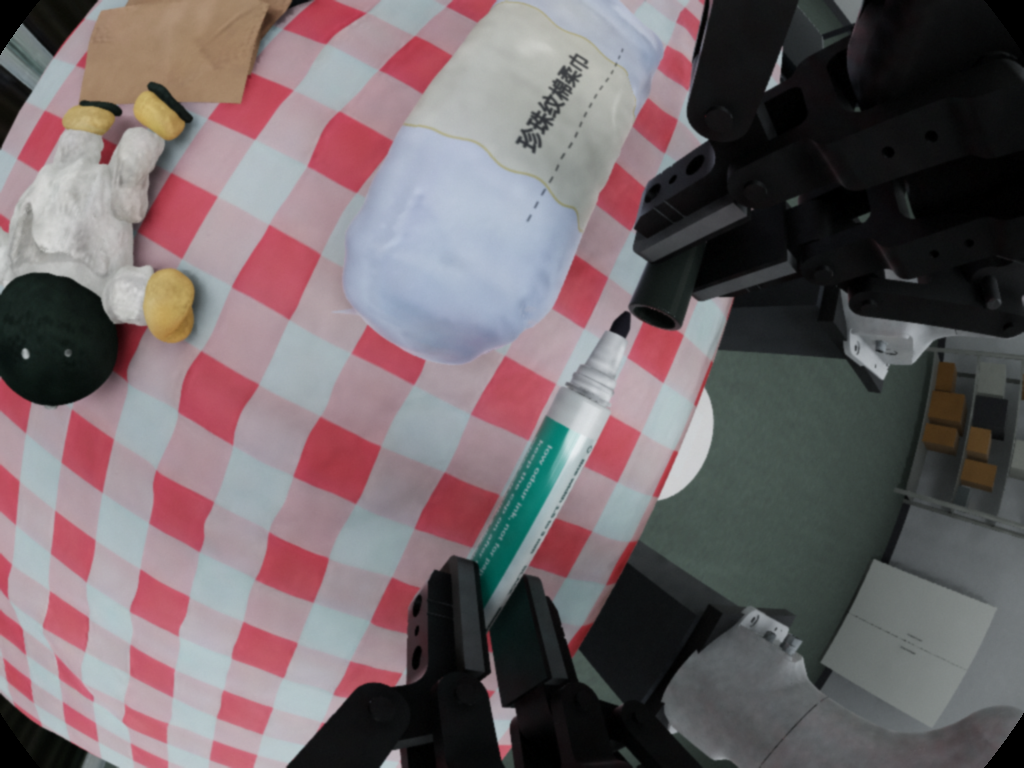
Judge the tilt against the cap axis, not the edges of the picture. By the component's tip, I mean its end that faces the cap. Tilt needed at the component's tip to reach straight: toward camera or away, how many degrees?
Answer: Away, 4°
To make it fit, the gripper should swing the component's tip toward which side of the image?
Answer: Left
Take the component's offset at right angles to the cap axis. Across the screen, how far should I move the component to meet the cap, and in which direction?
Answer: 7.5 mm to the right
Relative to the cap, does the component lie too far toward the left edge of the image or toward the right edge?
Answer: It lies too far toward the left edge.
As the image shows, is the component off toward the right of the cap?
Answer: No
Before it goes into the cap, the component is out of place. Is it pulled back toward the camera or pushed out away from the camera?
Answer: Pulled back
